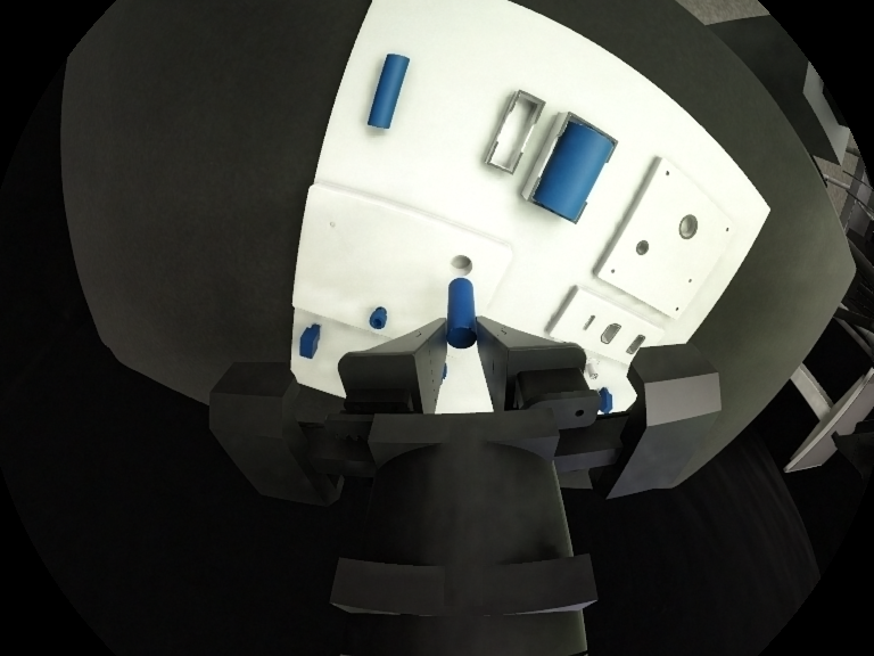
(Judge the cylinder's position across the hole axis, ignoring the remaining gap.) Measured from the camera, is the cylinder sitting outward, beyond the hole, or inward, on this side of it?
Outward
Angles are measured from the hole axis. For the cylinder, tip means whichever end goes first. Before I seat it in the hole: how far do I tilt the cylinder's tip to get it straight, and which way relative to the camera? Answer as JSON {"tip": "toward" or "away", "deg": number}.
{"tip": "away", "deg": 4}
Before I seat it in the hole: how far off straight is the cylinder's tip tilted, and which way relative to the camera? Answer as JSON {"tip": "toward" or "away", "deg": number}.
{"tip": "toward", "deg": 4}
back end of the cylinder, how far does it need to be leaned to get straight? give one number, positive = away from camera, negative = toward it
-4°
